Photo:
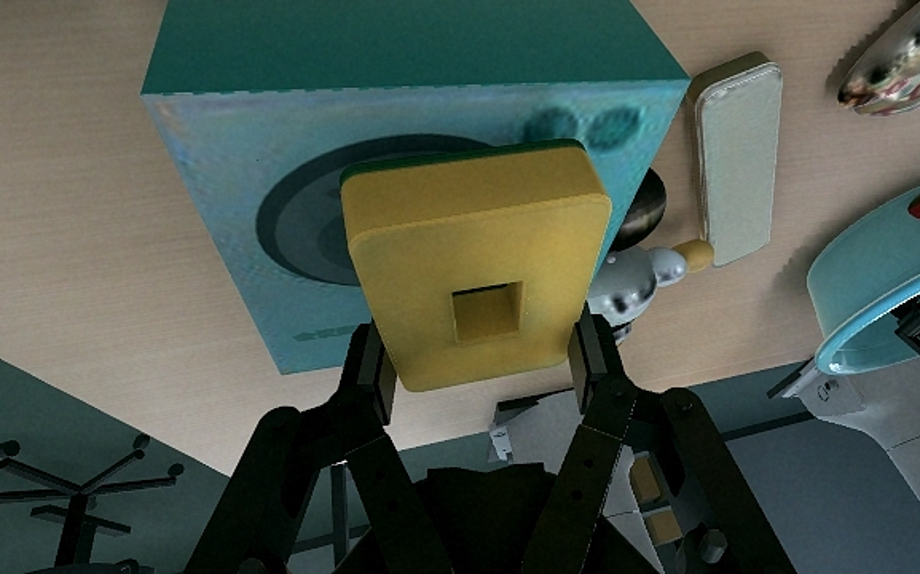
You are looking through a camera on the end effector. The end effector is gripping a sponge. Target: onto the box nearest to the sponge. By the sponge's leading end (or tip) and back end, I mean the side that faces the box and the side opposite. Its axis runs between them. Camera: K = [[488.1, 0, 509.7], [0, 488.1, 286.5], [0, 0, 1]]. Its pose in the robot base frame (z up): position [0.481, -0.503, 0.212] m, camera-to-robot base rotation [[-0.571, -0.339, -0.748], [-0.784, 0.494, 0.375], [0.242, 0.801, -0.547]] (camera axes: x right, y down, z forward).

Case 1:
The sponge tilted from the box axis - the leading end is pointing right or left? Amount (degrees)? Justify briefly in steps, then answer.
Leading end at (473, 260)
20 mm back along its center line: (484, 309)
If it were straight, that would be at (485, 308)
The difference has a component of 1.8 px left
At about 3.11 px/mm, that's 1.8 / 3.11 = 0.6 mm
Its back end leans asin(0.6 / 20) = 2° that way, so its leading end points right
Answer: Right, 2°
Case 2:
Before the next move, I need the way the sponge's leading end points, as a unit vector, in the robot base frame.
[0.02, -0.05, -1.00]
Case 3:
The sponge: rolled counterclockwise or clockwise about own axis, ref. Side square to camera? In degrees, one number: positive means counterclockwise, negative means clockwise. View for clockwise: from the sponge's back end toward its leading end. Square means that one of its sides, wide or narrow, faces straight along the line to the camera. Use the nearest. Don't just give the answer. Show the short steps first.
Across its leading end, its midline runs from (374, 276) to (566, 245)
Square to the camera, that would run from (376, 281) to (567, 239)
So it's rolled about 5° clockwise
Answer: -5
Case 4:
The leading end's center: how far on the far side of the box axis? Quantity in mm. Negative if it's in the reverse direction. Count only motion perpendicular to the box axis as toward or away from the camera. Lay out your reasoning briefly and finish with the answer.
Leading end at (473, 260), box at (442, 259)
Gap along the axis ≈ 18.5 mm
Pushed straight on, it lands at (462, 220)
Its miss has a component of 32.9 px toward the camera
Scale that way ≈ 1.71 px/mm
Offset = 32.9 / 1.71 = 19.2 mm
Answer: -19.2
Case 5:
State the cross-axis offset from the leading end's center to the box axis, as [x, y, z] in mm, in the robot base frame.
[-10.1, 19.7, 0.0]
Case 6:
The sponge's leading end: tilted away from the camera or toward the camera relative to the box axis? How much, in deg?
Toward, 2°
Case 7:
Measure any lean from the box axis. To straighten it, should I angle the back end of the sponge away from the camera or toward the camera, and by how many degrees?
Toward the camera, 2 degrees
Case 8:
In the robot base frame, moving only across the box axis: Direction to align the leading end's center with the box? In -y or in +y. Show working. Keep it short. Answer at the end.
Move right ≈ -11.0 mm, along [-0.55, -0.84, 0.00]
Move away from the camera ≈ 19.2 mm, along [-0.84, 0.55, 0.00]
y: -11.0 × -0.84 + 19.2 × 0.55 = 19.8 mm
Answer: +y
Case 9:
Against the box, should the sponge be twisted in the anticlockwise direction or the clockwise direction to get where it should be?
clockwise
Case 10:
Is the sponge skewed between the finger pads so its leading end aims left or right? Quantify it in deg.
Left, 9°
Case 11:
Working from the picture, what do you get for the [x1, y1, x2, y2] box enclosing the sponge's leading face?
[332, 131, 590, 341]
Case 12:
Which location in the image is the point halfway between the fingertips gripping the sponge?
(482, 322)
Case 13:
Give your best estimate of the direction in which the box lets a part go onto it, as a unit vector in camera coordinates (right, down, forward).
[-0.24, -0.80, 0.55]
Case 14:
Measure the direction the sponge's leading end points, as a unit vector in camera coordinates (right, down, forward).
[-0.22, -0.83, 0.52]
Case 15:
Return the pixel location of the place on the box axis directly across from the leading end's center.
(450, 297)
